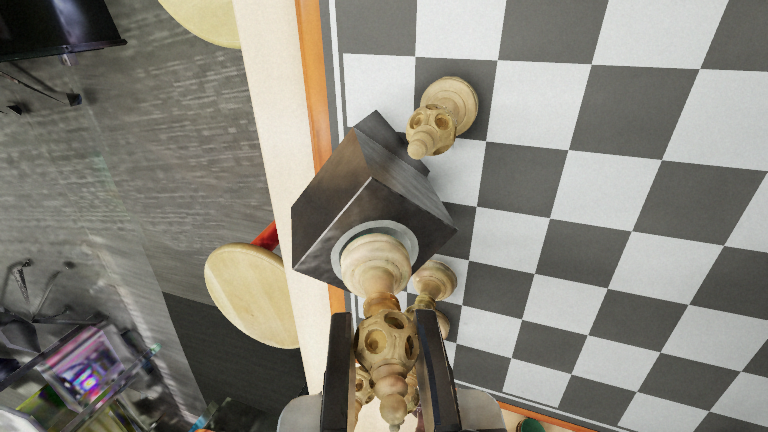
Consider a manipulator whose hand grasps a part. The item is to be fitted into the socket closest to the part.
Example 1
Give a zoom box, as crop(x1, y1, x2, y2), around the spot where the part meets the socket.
crop(270, 132, 570, 432)
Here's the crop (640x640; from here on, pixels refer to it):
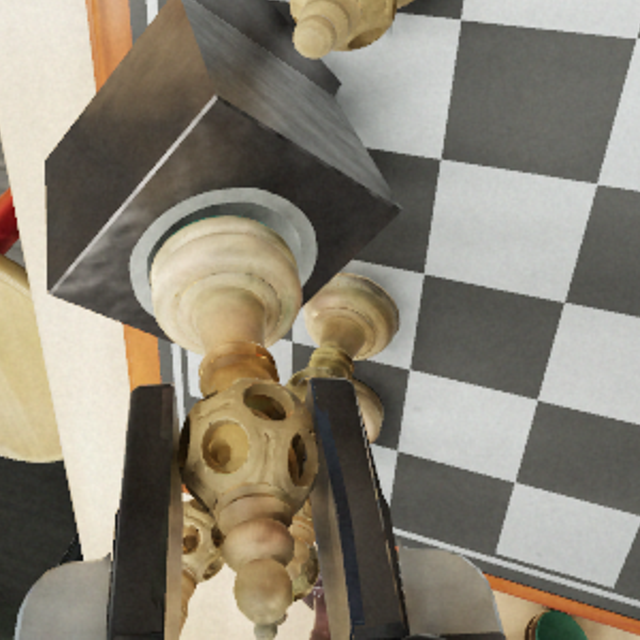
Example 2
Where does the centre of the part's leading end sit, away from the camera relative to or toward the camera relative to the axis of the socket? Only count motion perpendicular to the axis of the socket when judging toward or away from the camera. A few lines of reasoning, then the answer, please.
Leading end at [224, 271], socket at [225, 264]
Gap along the axis ≈ 6.2 mm
Pushed straight in, it lands at [218, 251]
Its miss has a component of 14.9 px toward the camera
Scale that way ≈ 3.5 px/mm
Offset = 14.9 / 3.5 = 4.3 mm
Final answer: Toward
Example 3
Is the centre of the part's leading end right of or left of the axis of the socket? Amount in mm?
Left, 0.6 mm
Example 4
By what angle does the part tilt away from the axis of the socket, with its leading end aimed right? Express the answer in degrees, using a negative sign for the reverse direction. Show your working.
Leading end at [224, 271]
50 mm back along its center line: [246, 488]
If it were straight, that would be at [288, 497]
The difference has a component of 37.0 px left
At about 6.78 px/mm, that's 37.0 / 6.78 = 5.5 mm
Its tail end leans asin(5.5 / 50) = 6° that way, so its leading end points right
Final answer: 6
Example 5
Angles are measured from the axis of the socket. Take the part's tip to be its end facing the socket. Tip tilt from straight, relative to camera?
6° away from the camera.
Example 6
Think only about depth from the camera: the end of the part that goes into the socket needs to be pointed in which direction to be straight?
Toward the camera
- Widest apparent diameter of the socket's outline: 156 px
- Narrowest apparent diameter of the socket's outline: 113 px
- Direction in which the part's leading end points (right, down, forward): [-0.09, -0.53, 0.84]
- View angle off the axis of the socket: 44°
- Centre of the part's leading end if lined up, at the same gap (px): [231, 285]
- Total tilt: 8°
